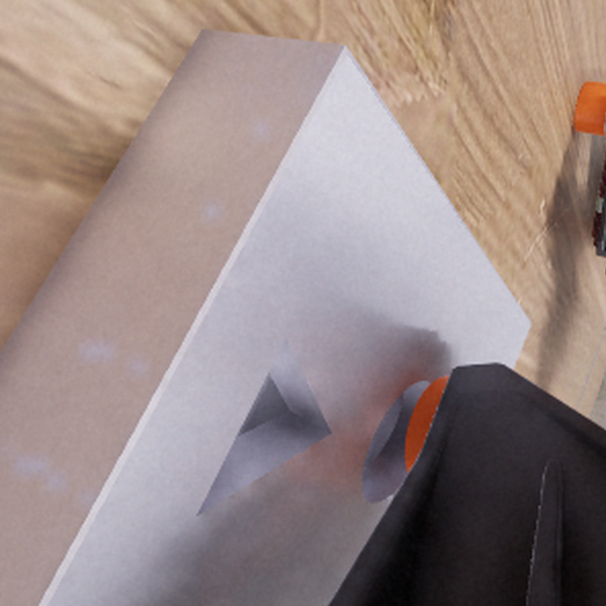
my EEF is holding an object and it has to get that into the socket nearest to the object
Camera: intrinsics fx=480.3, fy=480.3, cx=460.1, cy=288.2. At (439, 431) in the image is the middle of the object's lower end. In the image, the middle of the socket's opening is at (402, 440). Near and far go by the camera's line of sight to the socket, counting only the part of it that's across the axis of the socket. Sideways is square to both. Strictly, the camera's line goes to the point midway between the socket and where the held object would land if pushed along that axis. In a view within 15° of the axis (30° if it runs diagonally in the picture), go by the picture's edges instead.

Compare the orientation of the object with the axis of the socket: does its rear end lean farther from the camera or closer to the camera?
closer

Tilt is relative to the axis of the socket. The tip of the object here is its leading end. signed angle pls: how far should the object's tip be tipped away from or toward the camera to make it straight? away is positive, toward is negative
-12°

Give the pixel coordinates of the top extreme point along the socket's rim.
(430, 383)

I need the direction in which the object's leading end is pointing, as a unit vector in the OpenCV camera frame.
[-0.85, -0.07, 0.52]

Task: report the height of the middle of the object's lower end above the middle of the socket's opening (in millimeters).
8 mm

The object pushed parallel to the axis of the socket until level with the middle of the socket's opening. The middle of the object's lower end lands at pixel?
(412, 418)

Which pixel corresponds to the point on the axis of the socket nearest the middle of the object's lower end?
(429, 454)
